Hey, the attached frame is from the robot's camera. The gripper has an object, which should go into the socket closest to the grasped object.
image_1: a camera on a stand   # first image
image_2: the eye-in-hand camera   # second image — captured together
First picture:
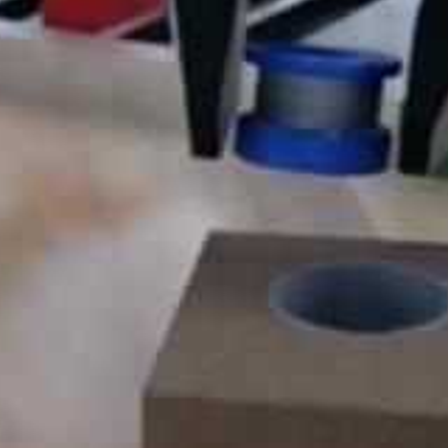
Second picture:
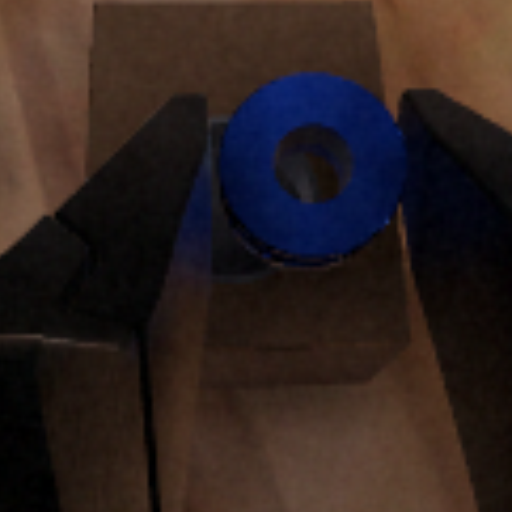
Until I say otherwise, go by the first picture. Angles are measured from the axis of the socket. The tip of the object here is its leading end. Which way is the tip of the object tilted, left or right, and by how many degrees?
Left, 5 degrees

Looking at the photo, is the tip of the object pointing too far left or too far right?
It's pointing too far left.

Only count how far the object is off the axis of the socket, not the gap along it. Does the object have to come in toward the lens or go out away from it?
in

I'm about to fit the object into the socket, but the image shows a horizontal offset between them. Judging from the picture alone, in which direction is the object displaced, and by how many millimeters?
Left, 7 mm.

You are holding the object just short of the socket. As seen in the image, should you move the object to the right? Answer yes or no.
Yes

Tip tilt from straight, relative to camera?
10° toward the camera.

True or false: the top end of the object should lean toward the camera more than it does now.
True
